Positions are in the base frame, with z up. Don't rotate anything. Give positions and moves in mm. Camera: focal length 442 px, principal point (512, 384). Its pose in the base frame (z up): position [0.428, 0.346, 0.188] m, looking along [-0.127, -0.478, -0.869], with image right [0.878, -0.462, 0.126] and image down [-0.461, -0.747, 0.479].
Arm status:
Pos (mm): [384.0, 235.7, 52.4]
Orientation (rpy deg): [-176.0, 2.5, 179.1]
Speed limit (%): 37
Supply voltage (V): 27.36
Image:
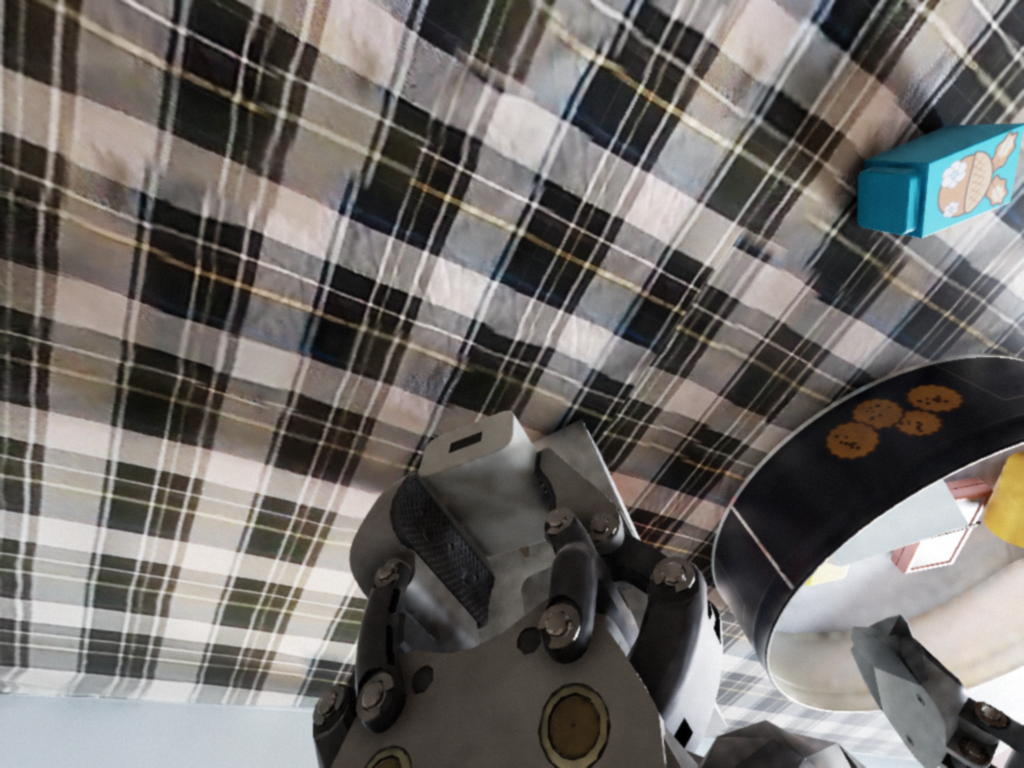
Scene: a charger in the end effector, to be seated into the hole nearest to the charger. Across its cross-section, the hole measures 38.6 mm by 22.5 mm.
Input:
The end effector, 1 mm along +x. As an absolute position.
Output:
[385.0, 235.7, 52.4]

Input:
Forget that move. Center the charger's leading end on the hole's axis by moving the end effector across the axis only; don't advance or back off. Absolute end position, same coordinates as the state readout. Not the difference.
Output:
[389.9, 235.7, 71.3]
